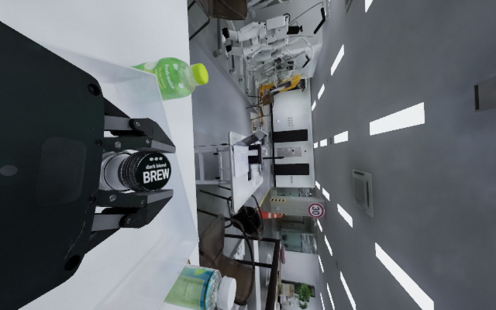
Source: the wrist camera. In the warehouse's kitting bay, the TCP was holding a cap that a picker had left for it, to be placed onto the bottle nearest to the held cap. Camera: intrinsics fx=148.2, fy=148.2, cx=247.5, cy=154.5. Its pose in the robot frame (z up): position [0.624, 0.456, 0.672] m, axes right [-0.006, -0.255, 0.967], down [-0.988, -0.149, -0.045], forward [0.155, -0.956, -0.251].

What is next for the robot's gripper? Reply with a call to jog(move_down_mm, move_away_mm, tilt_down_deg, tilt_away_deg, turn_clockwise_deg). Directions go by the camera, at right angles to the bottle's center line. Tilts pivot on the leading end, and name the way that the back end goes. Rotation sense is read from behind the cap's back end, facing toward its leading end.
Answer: jog(0.5, 2.2, -1, 3, 0)
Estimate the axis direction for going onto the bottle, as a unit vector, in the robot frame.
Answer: [0.00, 0.00, -1.00]
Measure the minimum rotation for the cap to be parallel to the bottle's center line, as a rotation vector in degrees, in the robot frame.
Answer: [3, 1, 0]
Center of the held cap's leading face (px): (142, 171)
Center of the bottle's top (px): (136, 171)
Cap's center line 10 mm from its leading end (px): (149, 171)
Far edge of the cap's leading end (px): (159, 170)
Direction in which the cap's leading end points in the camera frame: [-0.95, 0.04, 0.31]
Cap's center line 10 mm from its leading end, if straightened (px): (150, 170)
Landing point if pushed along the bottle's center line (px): (134, 171)
